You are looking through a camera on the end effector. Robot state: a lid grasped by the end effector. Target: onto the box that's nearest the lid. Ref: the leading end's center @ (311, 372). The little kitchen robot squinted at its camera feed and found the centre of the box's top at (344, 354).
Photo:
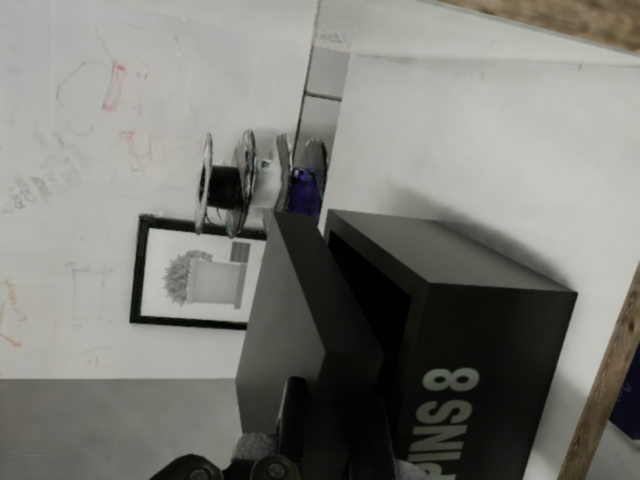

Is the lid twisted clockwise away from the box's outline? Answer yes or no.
Yes
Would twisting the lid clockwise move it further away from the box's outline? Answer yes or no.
Yes
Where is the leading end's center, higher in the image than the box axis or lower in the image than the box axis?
lower
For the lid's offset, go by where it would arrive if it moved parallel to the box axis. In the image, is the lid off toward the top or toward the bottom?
Bottom
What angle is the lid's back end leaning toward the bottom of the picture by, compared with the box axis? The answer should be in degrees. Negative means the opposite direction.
-1
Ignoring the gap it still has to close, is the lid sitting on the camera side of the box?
No
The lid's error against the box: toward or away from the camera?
Away
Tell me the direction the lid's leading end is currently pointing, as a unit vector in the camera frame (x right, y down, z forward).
[0.94, 0.10, 0.32]
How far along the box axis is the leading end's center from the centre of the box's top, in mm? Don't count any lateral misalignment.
10.0 mm
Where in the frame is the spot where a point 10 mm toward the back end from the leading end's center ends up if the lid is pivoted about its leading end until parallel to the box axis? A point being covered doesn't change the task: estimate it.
(288, 372)
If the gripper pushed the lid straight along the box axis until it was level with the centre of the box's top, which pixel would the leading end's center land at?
(333, 372)
